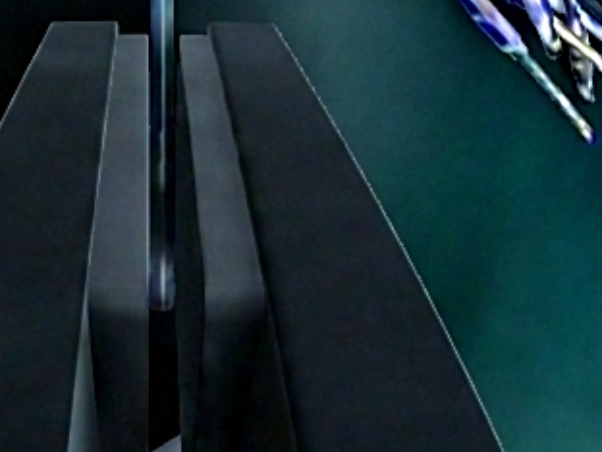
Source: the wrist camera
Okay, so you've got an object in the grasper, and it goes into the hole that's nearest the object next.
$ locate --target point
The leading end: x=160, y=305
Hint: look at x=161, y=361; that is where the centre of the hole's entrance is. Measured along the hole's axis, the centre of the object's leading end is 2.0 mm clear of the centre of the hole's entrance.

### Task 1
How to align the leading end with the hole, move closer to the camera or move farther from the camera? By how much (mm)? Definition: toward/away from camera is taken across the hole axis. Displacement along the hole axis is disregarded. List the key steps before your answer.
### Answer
Leading end at x=160, y=305, hole at x=161, y=361
Gap along the axis ≈ 2.0 mm
Pushed straight in, it lands at x=161, y=318
Its miss has a component of 42.6 px farther from the camera
Scale that way ≈ 5.84 px/mm
Offset = 42.6 / 5.84 = 7.3 mm
Answer: 7.3 mm closer
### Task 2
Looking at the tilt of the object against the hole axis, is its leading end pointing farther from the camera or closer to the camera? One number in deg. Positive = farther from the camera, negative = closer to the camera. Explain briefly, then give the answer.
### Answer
If it were straight, the object would be seen about 50° from end-on
It's seen about 58° from end-on
Its rear end leans 58 - 50 = 8° farther from the camera, so its leading end points closer to the camera
Answer: -8
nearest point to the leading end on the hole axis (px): x=161, y=348
